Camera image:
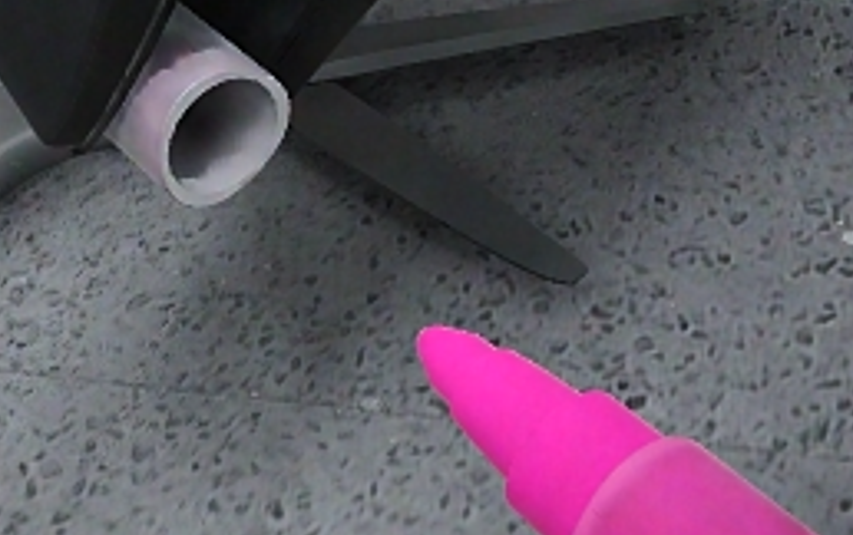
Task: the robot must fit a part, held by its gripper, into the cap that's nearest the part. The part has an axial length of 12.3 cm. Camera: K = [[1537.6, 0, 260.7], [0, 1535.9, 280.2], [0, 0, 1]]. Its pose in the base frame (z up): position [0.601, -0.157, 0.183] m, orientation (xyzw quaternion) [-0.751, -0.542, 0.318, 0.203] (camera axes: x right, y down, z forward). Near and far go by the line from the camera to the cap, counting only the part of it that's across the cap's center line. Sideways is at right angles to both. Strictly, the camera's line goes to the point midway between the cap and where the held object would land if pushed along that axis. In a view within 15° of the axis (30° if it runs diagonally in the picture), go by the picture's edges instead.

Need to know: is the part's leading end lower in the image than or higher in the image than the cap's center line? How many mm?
lower, 1.6 mm
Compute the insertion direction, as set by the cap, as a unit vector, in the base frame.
[-0.92, -0.38, 0.04]
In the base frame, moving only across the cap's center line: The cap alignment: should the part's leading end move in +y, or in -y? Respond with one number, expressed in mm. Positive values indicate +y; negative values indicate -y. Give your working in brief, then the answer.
Move down in the image ≈ -1.6 mm, along [0.34, -0.87, -0.36]
Move away from the camera ≈ -2.8 mm, along [-0.17, 0.31, -0.93]
y: -1.6 × -0.87 + -2.8 × 0.31 = 0.5 mm
Final answer: 0.5
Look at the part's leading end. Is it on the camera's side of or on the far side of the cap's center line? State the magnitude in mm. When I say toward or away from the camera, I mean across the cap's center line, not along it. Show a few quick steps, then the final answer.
Leading end at (423, 334), cap at (223, 137)
Gap along the axis ≈ 30.0 mm
Pushed straight in, it lands at (227, 162)
Its miss has a component of 19.9 px away from the camera
Scale that way ≈ 7.14 px/mm
Offset = 19.9 / 7.14 = 2.8 mm
Final answer: far side, 2.8 mm
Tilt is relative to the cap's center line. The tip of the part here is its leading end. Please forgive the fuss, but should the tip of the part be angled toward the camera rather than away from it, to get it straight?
Yes
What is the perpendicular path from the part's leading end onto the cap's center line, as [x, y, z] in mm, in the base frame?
[-0.1, 0.5, 3.2]
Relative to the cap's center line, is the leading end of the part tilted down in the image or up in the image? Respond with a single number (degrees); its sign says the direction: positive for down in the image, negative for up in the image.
1
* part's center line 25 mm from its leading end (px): (635, 515)
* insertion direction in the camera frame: [-0.57, -0.53, 0.63]
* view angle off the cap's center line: 46°
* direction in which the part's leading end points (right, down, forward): [-0.56, -0.51, 0.66]
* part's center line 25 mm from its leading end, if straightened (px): (636, 520)
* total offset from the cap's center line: 3.2 mm
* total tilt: 2°
